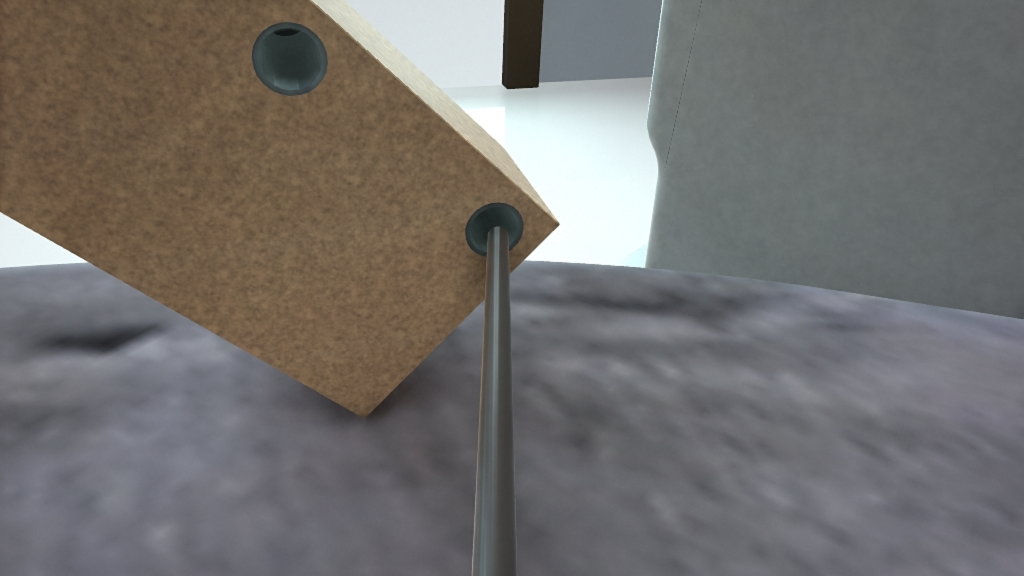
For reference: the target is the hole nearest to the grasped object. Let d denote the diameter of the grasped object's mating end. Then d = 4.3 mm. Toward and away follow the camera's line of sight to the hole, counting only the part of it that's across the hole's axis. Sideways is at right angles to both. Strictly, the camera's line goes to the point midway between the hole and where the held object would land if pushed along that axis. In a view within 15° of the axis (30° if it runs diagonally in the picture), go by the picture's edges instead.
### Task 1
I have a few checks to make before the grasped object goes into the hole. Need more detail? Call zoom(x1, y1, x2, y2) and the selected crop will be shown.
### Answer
zoom(410, 180, 570, 340)
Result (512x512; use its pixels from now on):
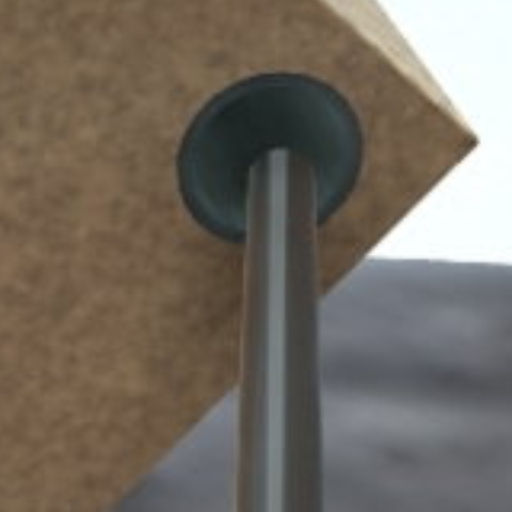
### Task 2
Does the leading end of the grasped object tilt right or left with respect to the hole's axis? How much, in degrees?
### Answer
13 degrees right
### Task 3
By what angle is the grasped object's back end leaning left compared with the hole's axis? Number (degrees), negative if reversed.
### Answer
13
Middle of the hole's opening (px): (270, 160)
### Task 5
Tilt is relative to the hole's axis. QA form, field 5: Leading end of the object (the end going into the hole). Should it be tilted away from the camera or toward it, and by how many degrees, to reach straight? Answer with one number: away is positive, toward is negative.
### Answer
-7°
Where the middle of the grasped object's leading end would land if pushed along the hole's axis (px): (279, 165)
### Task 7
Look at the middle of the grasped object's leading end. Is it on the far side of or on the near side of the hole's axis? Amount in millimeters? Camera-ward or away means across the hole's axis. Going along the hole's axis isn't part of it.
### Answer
0.6 mm to the far side
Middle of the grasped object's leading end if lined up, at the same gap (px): (273, 166)
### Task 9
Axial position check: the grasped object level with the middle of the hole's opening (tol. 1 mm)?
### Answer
Yes
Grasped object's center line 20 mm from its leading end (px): (280, 341)
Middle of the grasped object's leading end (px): (282, 171)
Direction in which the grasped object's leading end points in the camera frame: [-0.01, -0.51, 0.86]
